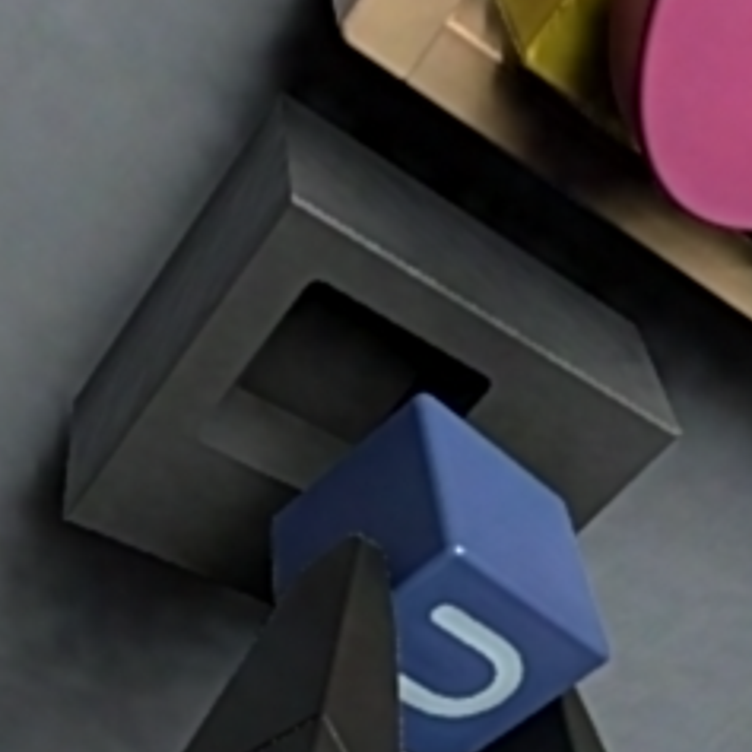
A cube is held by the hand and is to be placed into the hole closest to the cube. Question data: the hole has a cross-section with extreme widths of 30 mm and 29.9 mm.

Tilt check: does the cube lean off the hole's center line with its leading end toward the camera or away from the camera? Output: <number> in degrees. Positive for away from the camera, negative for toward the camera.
0
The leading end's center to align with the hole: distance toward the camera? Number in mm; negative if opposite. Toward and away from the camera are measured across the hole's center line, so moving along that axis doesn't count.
8.6
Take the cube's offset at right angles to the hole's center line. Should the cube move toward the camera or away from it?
toward
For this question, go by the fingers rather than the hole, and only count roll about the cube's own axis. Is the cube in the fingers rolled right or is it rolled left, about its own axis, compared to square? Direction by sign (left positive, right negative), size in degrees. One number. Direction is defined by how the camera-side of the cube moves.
-1
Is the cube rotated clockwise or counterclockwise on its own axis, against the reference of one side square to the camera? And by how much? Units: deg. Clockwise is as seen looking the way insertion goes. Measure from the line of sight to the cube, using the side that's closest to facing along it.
counterclockwise, 35°
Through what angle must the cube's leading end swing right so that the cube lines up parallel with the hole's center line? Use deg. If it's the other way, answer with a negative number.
0
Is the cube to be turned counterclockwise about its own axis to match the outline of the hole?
yes
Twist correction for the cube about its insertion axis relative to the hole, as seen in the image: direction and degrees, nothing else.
counterclockwise 9°
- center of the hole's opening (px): (344, 409)
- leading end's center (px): (418, 511)
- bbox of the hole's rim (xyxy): [191, 275, 496, 523]
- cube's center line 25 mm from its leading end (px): (444, 646)
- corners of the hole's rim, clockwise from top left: (313, 275), (496, 381), (369, 523), (191, 437)
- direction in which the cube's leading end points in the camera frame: [-0.14, -0.71, 0.69]
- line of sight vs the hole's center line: 37°
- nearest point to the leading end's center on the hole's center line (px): (352, 471)
